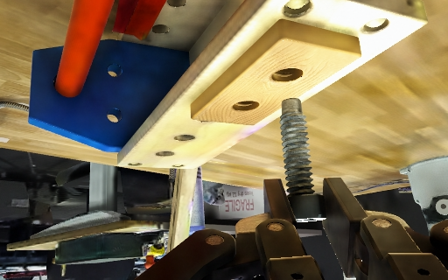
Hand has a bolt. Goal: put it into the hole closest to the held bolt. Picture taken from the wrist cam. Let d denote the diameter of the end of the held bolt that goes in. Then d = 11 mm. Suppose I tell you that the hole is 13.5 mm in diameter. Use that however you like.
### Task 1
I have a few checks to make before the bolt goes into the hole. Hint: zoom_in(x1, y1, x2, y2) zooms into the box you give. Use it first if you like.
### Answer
zoom_in(160, 20, 340, 200)
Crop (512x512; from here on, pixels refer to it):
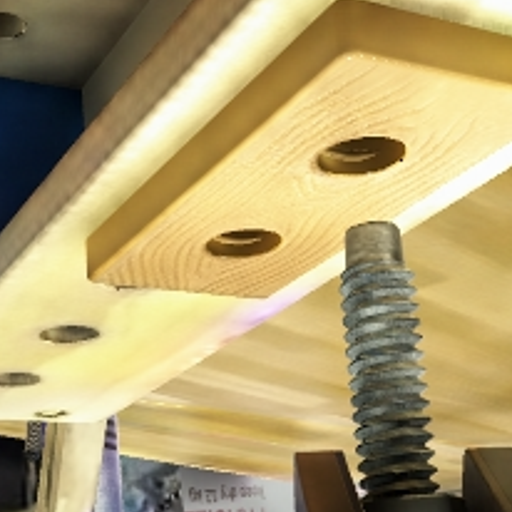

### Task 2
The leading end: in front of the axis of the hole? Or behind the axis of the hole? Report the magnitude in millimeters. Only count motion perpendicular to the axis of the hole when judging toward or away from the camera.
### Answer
Behind, 2.1 mm

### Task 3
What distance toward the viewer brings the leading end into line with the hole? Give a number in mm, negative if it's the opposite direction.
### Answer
2.1

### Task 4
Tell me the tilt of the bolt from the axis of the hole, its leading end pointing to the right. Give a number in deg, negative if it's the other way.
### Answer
1
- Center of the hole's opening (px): (361, 157)
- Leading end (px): (371, 228)
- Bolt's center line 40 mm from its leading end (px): (399, 491)
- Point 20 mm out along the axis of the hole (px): (377, 280)
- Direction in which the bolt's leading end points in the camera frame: [-0.06, -0.96, 0.26]

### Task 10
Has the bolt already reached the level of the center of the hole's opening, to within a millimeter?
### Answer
No
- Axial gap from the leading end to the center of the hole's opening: 10.9 mm
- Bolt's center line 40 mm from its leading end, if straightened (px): (405, 489)
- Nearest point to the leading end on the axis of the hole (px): (370, 223)
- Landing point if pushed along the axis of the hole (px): (362, 163)
